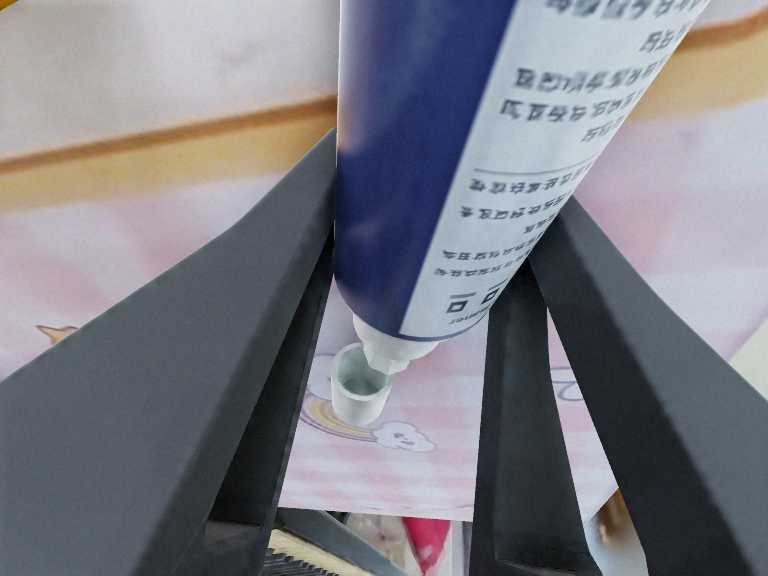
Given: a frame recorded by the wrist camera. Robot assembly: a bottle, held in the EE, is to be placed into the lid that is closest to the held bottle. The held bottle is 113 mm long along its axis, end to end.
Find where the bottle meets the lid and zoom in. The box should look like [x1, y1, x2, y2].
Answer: [260, 200, 470, 410]
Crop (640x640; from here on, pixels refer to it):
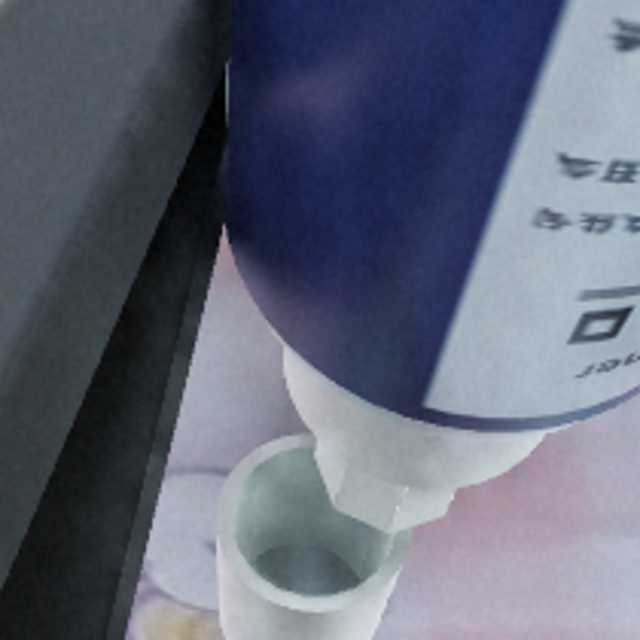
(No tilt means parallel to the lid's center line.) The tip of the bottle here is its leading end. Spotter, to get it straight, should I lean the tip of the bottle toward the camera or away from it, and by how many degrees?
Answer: Toward the camera, 7°
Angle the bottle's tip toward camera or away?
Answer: toward
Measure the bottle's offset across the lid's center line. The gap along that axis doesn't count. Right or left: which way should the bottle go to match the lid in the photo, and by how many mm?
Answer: Left, 5.7 mm
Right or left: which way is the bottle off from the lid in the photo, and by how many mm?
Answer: Right, 5.7 mm
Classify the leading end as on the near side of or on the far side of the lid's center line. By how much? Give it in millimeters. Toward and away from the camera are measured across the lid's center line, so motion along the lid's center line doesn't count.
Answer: 4.1 mm to the far side
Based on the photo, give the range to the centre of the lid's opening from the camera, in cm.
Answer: 12.2 cm
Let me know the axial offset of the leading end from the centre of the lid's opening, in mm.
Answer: 6.5
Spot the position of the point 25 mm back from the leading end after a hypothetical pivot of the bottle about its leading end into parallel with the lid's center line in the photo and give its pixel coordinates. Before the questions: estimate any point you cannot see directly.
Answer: [431, 300]
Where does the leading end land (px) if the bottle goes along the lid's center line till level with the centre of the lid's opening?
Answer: [382, 493]
